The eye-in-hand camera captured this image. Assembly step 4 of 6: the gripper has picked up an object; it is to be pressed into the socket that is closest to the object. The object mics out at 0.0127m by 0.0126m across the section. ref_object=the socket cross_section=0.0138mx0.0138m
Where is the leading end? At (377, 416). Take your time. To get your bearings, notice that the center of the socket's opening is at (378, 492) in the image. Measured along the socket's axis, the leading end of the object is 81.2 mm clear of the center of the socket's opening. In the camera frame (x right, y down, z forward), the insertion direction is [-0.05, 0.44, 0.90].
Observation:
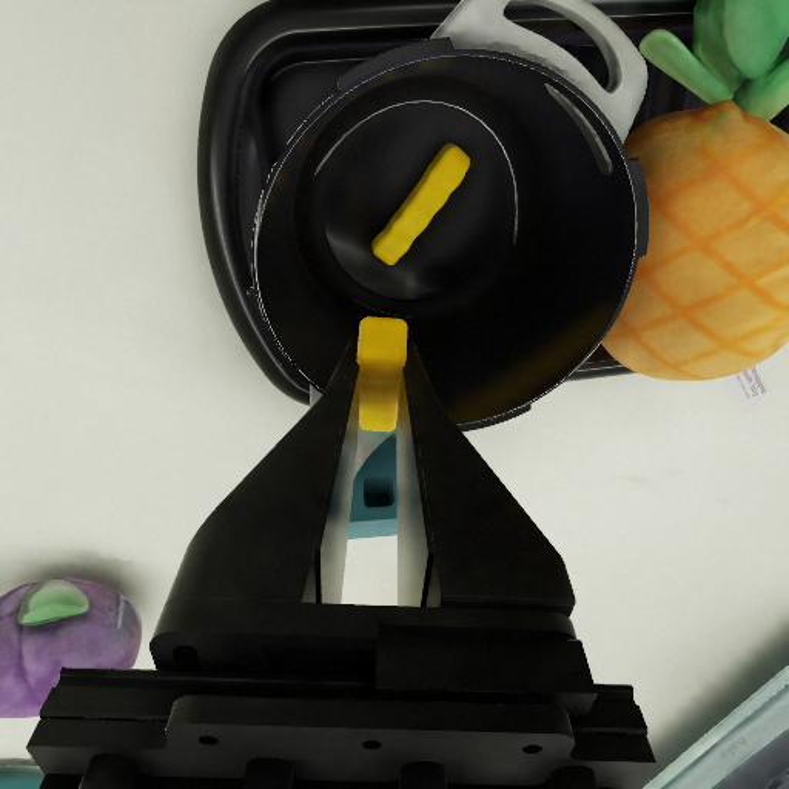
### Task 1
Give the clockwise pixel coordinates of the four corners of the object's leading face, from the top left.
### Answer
(363, 399), (394, 401), (392, 433), (360, 431)
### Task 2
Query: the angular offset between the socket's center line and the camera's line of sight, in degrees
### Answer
16 degrees
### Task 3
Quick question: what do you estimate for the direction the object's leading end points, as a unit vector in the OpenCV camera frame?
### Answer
[-0.05, 0.40, 0.92]
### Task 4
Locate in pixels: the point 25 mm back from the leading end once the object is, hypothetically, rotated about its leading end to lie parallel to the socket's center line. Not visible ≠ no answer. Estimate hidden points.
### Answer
(380, 381)
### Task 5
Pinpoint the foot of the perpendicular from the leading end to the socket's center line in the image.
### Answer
(385, 422)
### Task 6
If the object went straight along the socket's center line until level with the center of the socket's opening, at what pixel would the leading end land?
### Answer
(372, 487)
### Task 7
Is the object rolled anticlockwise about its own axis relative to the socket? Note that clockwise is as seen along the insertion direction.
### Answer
No
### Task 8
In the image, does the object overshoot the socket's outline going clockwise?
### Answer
Yes.
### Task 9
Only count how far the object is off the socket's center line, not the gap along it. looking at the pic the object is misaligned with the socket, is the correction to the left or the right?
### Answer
to the right
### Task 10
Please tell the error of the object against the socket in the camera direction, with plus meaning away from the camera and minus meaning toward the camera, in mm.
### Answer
+1.9 mm
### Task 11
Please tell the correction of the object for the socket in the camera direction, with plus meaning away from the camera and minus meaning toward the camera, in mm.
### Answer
-1.9 mm
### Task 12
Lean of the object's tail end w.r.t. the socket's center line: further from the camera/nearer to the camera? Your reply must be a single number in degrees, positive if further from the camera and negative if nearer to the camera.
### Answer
-3
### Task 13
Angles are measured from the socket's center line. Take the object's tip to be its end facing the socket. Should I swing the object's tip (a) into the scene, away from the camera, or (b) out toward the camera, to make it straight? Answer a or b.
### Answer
b
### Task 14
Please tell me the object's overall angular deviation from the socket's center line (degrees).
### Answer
3 degrees
